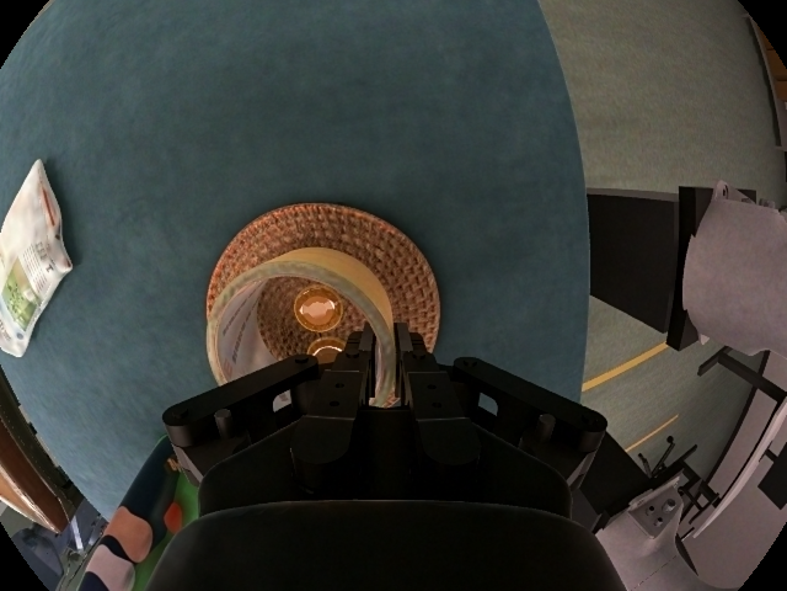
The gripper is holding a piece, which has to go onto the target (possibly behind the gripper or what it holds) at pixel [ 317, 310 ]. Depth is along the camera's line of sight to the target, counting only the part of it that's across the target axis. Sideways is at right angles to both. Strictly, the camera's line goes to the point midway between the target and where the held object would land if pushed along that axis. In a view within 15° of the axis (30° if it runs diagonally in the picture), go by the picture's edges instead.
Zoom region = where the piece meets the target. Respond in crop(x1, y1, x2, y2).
crop(190, 170, 440, 420)
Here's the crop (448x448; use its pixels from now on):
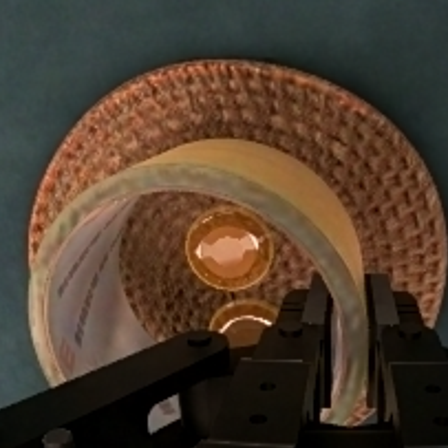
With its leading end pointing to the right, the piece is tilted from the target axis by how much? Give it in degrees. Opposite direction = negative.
5
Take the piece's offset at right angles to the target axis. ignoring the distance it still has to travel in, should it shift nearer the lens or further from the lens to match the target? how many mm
nearer the lens, 5.3 mm
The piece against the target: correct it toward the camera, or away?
toward the camera
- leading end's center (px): [227, 274]
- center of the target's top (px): [228, 252]
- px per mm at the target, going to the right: 3.0
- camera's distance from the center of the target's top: 19.0 cm
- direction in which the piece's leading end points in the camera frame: [-0.03, -0.26, 0.97]
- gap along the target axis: 5.0 mm
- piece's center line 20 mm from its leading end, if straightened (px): [219, 299]
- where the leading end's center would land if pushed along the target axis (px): [229, 268]
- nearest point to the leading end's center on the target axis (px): [226, 258]
